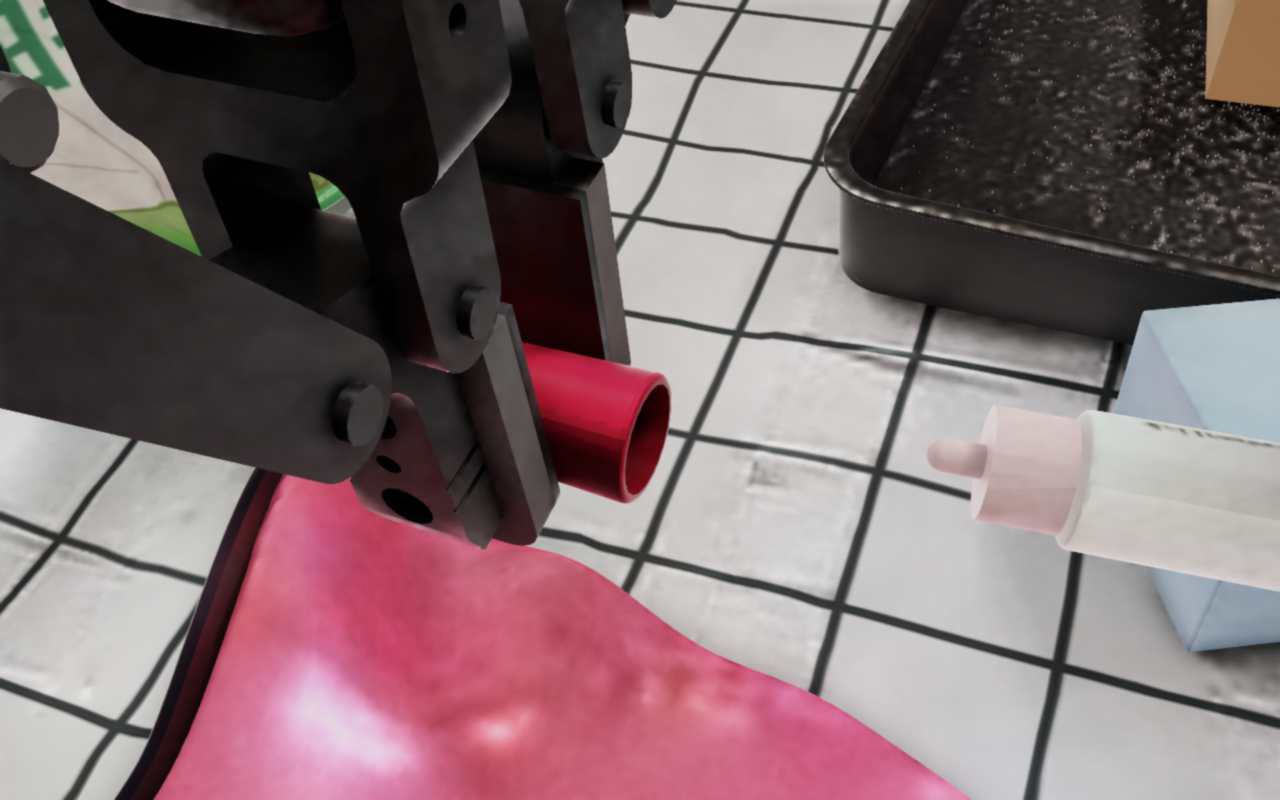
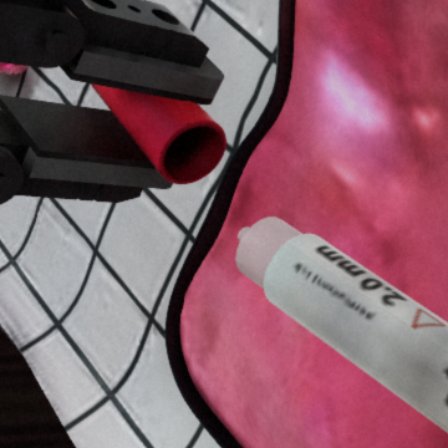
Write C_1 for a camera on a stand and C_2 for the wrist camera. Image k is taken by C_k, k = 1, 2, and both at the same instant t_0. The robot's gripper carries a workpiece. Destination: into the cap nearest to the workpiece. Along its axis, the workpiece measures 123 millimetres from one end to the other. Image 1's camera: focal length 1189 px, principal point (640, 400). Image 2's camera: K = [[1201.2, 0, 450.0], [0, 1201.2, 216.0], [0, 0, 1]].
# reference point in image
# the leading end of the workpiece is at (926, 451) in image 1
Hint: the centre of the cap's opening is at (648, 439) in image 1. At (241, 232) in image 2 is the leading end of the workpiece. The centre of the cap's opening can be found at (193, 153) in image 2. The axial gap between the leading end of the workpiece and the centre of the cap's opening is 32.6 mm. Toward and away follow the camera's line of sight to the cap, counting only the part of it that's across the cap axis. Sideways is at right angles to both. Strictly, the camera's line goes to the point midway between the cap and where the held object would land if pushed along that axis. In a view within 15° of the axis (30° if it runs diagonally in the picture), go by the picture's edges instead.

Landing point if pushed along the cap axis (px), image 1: (647, 379)
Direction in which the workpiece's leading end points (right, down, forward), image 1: [-0.97, -0.18, 0.15]
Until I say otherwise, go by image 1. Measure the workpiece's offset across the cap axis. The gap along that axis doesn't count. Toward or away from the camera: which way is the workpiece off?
Toward the camera
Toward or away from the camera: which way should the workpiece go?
Away from the camera
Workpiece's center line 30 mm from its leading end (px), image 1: (1217, 505)
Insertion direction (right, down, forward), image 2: [-0.61, -0.57, 0.56]
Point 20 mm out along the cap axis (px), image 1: (807, 483)
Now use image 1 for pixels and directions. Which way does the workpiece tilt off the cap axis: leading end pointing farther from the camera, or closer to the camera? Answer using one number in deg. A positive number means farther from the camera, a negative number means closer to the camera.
-9
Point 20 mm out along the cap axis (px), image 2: (241, 206)
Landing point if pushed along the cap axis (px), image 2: (162, 141)
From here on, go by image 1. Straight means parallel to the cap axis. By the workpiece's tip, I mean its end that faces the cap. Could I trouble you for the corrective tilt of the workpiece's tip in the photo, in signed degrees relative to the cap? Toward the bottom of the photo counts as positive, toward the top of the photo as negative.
-4°
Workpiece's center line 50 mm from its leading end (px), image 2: (427, 362)
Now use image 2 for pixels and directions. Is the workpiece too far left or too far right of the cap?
left
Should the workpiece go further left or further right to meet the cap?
right
